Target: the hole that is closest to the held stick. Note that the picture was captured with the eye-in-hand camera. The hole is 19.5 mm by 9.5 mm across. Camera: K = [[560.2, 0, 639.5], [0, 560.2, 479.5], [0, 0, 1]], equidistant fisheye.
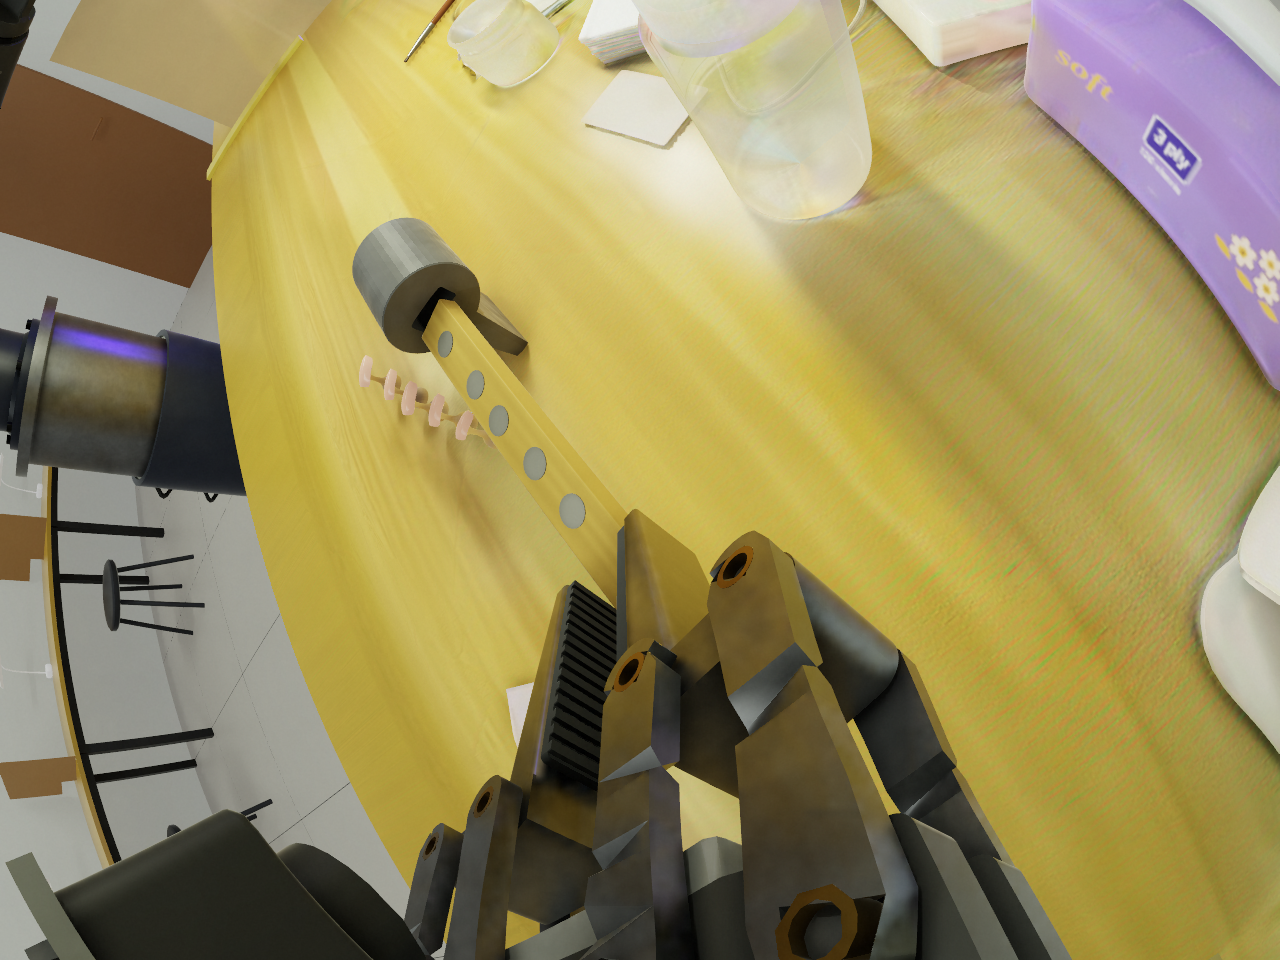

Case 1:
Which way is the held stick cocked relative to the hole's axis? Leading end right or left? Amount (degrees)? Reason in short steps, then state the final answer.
Leading end at (437, 319)
50 mm back along its center line: (496, 399)
If it were straight, that would be at (498, 401)
The difference has a component of 0.3 px left
At about 3.07 px/mm, that's 0.3 / 3.07 = 0.1 mm
Its tail end leans asin(0.1 / 50) = 0° that way
Answer: 0°
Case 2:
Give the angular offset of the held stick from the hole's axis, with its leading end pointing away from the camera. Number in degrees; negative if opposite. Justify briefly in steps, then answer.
Leading end at (437, 319)
50 mm back along its center line: (496, 399)
If it were straight, that would be at (498, 401)
The difference has a component of 3.1 px toward the camera
At about 1.85 px/mm, that's 3.1 / 1.85 = 1.7 mm
Its tail end leans asin(1.7 / 50) = 2° that way, so its leading end points away from the camera
Answer: 2
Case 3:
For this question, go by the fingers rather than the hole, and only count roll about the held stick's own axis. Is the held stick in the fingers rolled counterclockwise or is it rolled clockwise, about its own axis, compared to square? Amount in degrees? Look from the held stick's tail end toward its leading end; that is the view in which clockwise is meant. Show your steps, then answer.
Across its leading end, its midline runs from (428, 338) to (447, 299)
Square in the fingers, that would run from (424, 337) to (452, 300)
So it's rolled about 14° counterclockwise
Answer: counterclockwise, 14°
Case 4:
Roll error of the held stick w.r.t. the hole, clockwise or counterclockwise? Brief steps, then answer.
Across its leading end, its midline runs from (428, 338) to (447, 299)
Matched to the hole, that would run from (424, 337) to (451, 300)
So it's rolled about 13° counterclockwise
Answer: counterclockwise
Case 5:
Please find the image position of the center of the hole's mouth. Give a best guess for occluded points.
(433, 310)
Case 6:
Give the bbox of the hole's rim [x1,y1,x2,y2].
[409, 285, 456, 333]
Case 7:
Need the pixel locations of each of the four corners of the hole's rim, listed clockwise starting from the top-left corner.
(439, 285), (456, 294), (427, 333), (409, 326)
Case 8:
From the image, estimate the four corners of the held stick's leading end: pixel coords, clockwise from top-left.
(438, 297), (455, 300), (437, 340), (420, 337)
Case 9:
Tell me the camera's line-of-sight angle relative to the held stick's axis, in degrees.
40°
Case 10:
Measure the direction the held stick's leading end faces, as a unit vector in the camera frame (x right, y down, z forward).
[-0.60, -0.69, 0.41]
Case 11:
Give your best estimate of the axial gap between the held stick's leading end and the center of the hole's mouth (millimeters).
2.2 mm
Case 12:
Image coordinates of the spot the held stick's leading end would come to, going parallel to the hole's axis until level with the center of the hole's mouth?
(435, 316)
